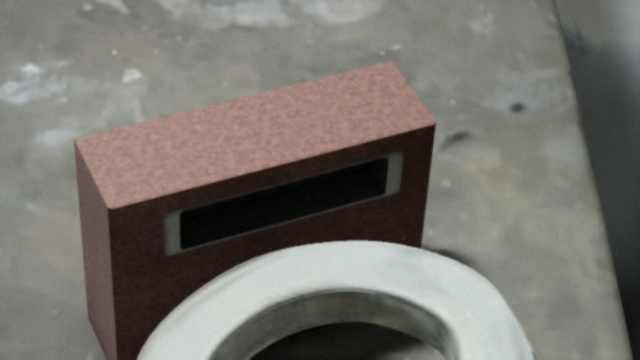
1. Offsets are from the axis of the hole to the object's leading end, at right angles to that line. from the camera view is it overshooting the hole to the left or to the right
to the left
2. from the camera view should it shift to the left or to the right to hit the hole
to the right
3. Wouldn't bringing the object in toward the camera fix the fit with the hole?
No
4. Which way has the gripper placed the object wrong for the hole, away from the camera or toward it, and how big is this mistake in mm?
Toward the camera, 14.1 mm.
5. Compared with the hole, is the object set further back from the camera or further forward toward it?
Further forward
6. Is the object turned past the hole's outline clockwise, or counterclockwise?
counterclockwise
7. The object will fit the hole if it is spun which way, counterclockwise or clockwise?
clockwise
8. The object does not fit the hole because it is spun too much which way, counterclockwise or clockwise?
counterclockwise
